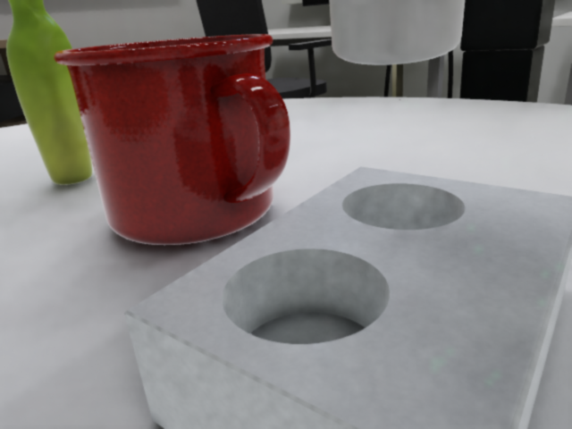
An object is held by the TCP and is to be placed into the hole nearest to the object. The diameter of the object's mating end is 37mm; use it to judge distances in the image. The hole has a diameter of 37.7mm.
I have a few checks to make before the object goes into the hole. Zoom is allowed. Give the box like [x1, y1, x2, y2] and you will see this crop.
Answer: [250, 0, 560, 310]
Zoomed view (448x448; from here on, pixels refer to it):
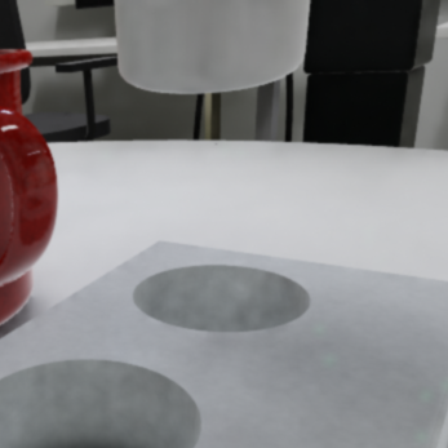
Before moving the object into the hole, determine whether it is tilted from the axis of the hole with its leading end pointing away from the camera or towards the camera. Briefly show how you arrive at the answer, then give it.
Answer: If it were straight, the object would be seen about 86° from end-on
It's seen about 76° from end-on
Its rear end leans 86 - 76 = 10° towards the camera, so its leading end points away from the camera
Final answer: Away
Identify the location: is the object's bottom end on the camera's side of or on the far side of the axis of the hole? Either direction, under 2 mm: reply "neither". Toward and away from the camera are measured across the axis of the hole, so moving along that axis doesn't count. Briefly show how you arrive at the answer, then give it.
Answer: Leading end at [208, 71], hole at [218, 294]
Gap along the axis ≈ 45.7 mm
Pushed straight in, it lands at [202, 277]
Its miss has a component of 16.8 px away from the camera
Scale that way ≈ 1.64 px/mm
Offset = 16.8 / 1.64 = 10.2 mm
Final answer: Far side
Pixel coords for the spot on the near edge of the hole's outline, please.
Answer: [218, 332]
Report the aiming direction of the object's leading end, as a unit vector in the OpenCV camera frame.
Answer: [0.12, 0.83, 0.54]
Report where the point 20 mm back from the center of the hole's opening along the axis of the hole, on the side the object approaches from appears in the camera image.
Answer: [222, 205]
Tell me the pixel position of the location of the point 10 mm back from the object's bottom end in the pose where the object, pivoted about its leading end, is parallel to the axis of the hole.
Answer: [209, 18]
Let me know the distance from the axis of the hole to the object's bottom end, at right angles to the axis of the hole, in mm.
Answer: 10.9
